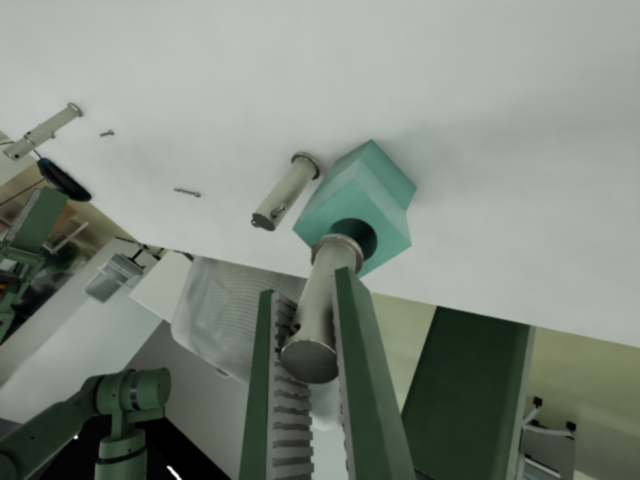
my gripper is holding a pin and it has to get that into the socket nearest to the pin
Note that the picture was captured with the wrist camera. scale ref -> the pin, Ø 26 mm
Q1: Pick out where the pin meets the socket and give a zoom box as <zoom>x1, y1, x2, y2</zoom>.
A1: <zoom>210, 160, 430, 380</zoom>
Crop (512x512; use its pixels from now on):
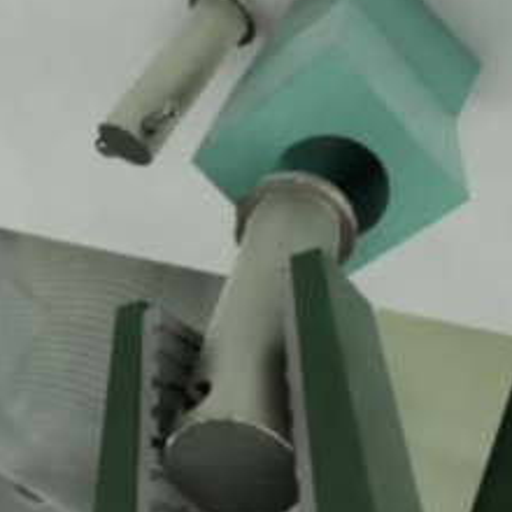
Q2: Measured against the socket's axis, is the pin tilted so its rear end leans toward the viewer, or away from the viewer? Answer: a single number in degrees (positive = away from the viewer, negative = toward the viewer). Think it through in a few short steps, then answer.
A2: If it were straight, the pin would be seen about 32° from end-on
It's seen about 31° from end-on
Its rear end leans 32 - 31 = 1° toward the viewer, so its leading end points away from the viewer
=> -1
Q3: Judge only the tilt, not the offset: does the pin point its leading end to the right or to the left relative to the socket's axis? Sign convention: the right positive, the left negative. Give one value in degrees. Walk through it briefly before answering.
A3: Leading end at (295,225)
50 mm back along its center line: (254,390)
If it were straight, that would be at (255,392)
The difference has a component of 1.7 px to the left
At about 6.59 px/mm, that's 1.7 / 6.59 = 0.3 mm
Its rear end leans asin(0.3 / 50) = 0° that way
=> 0
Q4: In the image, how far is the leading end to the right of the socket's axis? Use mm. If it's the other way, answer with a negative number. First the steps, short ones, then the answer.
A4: Leading end at (295,225), socket at (328,190)
Gap along the axis ≈ 18.4 mm
Pushed straight in, it lands at (304,185)
Its miss has a component of 24.3 px to the left
Scale that way ≈ 4.27 px/mm
Offset = 24.3 / 4.27 = 5.7 mm
=> -5.7
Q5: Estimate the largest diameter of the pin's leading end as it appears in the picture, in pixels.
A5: 122 px
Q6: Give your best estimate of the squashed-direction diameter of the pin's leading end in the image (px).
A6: 104 px
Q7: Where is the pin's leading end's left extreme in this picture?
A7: (236,212)
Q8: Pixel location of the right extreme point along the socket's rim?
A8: (388,202)
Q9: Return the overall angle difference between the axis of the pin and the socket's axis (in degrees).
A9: 1 deg
